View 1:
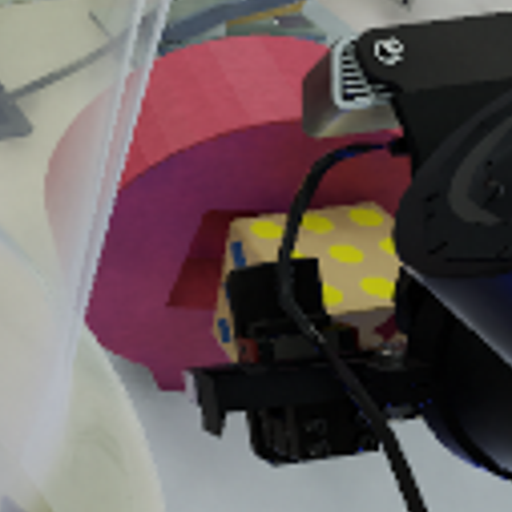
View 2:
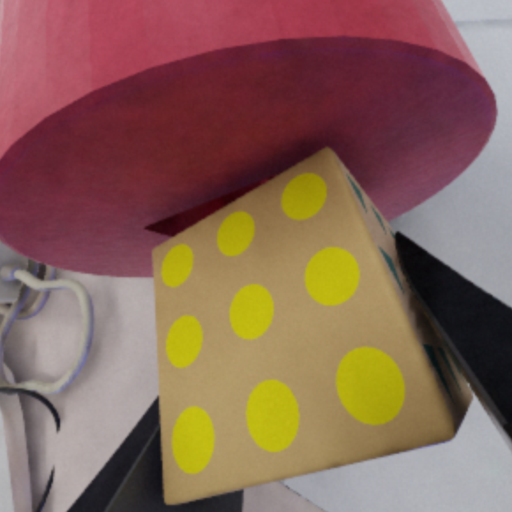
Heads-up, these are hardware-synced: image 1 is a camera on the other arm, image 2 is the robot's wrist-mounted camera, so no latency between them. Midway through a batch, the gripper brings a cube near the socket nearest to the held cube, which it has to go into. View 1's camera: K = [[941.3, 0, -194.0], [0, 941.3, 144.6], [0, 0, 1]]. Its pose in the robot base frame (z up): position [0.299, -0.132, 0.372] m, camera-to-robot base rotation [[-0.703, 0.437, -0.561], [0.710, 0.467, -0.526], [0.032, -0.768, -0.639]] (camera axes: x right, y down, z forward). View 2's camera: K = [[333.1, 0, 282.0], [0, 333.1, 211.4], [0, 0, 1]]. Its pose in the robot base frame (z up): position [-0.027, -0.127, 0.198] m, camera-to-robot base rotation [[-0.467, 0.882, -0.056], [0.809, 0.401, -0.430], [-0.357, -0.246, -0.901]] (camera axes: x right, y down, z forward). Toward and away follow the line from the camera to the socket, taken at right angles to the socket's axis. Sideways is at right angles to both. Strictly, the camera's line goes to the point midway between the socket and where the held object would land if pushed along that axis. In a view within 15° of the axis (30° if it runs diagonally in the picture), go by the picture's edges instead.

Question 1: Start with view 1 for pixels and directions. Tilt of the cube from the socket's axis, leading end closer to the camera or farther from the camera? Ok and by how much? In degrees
Farther, 5 degrees

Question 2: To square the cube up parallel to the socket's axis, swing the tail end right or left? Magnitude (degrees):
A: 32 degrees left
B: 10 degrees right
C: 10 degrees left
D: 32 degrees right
C

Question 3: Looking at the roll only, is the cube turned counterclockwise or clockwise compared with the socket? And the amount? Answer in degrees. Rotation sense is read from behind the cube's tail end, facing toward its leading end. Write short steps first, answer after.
Across its leading end, its midline runs from [219, 277] to [359, 259]
Matched to the socket, that would run from [221, 271] to [357, 266]
So it's rolled about 7° counterclockwise
Answer: Counterclockwise, 7 degrees
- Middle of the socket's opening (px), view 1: [254, 263]
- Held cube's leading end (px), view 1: [289, 268]
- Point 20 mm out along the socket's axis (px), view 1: [272, 300]
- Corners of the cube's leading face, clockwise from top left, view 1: [229, 218], [374, 200], [345, 315], [210, 332]
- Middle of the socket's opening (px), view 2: [265, 219]
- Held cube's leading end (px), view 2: [284, 234]
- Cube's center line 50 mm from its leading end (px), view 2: [335, 408]
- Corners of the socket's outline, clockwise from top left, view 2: [140, 228], [321, 156], [356, 212], [234, 253]
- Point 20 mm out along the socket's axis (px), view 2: [277, 273]
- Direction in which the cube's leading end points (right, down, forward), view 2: [-0.24, -0.82, 0.52]
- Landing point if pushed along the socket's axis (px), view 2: [277, 206]
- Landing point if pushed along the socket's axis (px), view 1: [280, 250]

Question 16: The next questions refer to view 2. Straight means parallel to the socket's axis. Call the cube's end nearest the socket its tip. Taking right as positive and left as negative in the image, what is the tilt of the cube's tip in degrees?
-2°

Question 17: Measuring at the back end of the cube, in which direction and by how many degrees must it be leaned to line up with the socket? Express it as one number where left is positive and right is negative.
+2°

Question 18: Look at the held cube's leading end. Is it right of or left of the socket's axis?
Right

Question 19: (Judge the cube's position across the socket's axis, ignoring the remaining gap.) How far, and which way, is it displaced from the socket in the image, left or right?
5.2 mm right
